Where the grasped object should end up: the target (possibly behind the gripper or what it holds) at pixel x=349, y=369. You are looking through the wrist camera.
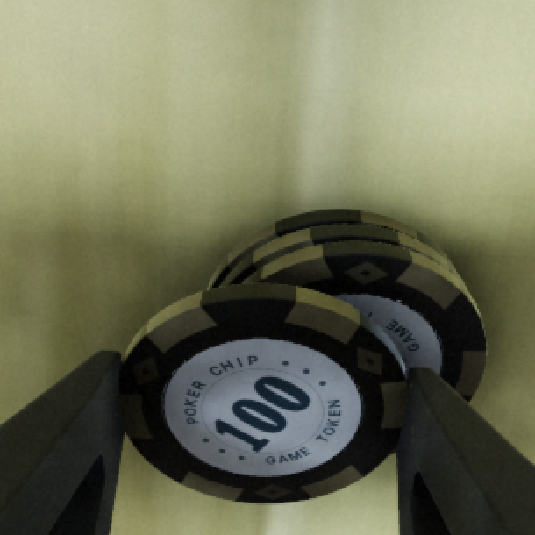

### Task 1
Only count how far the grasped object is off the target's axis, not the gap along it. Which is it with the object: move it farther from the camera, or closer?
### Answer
Move it closer to the camera, 0.7 mm.
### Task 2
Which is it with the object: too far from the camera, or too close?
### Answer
Too far from the camera, 0.7 mm.
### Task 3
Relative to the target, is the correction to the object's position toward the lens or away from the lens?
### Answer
Toward the lens
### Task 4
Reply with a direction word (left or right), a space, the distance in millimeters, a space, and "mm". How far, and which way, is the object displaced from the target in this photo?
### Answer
left 12.2 mm
